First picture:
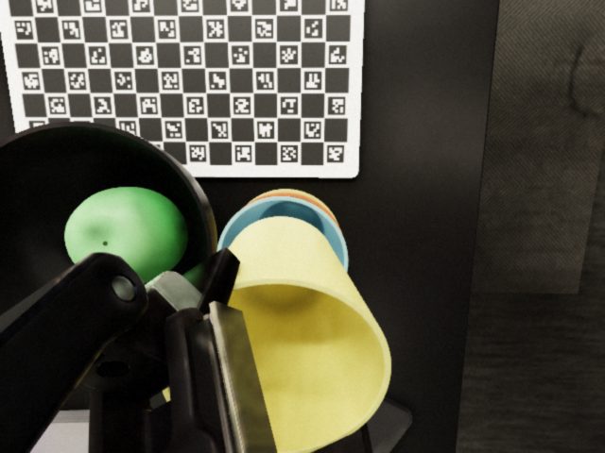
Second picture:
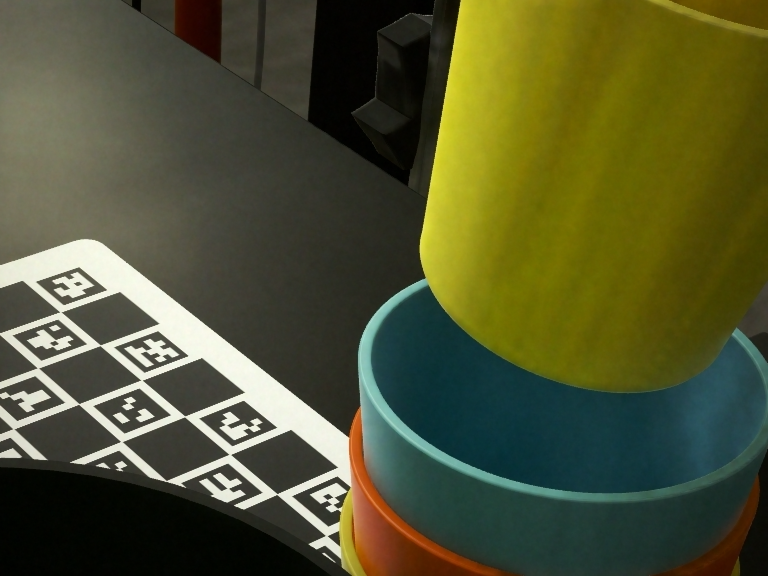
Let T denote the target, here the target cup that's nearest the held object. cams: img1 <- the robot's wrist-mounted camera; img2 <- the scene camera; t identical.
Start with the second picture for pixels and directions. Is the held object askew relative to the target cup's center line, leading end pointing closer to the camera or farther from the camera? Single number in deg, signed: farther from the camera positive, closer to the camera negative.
4
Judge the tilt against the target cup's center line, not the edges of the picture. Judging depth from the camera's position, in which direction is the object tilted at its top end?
Toward the camera's position
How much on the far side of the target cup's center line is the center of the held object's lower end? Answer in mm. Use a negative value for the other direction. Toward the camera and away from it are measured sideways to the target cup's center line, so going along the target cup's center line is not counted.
2.8
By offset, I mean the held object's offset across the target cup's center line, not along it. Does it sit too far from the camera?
Yes.
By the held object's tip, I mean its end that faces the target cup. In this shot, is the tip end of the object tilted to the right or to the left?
It's tilted to the left.
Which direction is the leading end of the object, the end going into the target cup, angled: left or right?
left
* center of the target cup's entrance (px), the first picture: (281, 262)
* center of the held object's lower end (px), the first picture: (281, 264)
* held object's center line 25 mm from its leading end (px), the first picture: (280, 289)
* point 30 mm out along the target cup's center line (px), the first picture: (276, 279)
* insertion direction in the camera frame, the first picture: [0.03, -0.20, 0.98]
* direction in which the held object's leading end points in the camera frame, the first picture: [-0.03, -0.38, 0.93]
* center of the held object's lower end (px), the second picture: (571, 290)
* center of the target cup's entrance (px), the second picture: (568, 370)
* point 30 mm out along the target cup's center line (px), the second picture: (590, 230)
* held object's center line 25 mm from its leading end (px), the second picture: (614, 181)
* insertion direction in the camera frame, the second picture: [-0.08, 0.84, 0.53]
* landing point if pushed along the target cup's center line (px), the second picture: (560, 360)
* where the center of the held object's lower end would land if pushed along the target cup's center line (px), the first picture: (283, 256)
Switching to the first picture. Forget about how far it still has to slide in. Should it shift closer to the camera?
No
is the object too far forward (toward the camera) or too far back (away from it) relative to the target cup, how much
too far forward, 3.3 mm
